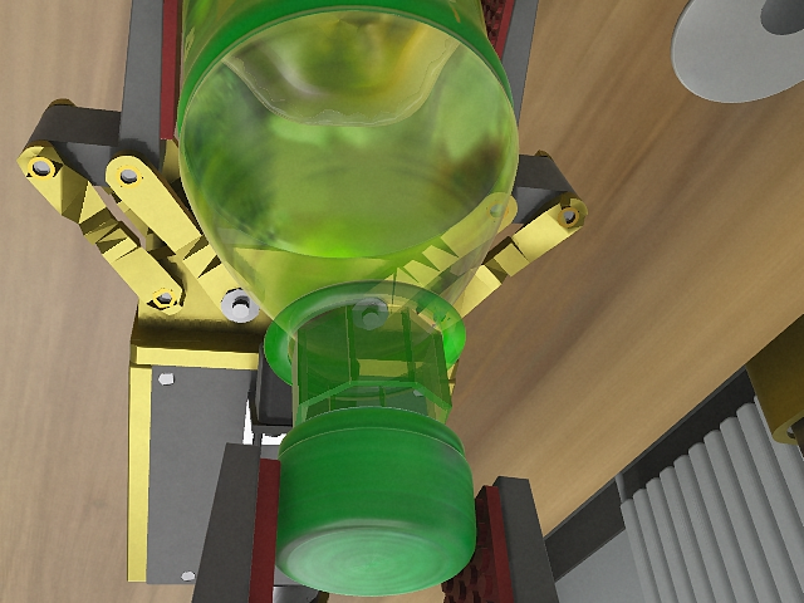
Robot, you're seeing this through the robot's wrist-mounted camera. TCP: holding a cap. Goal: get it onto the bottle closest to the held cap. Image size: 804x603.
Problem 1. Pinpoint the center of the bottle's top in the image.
(371, 422)
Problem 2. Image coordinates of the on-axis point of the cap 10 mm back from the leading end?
(371, 516)
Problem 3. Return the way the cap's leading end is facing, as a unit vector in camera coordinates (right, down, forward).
[-0.01, -0.78, 0.63]
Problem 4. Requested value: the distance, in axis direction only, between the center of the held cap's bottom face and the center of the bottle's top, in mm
3.5 mm
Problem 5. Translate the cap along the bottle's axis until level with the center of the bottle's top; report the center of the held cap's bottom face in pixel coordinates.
(370, 433)
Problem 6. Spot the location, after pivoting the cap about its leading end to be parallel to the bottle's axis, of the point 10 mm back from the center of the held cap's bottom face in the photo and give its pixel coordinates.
(376, 516)
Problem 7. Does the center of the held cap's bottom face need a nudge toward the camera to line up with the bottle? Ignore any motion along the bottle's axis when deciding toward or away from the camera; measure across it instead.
Yes
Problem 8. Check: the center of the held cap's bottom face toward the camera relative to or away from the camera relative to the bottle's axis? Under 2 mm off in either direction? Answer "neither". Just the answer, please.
Away
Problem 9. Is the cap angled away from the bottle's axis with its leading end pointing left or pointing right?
Right
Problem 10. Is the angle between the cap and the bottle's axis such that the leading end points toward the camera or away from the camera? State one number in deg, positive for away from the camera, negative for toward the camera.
1
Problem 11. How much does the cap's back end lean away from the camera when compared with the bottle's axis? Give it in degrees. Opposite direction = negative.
-1
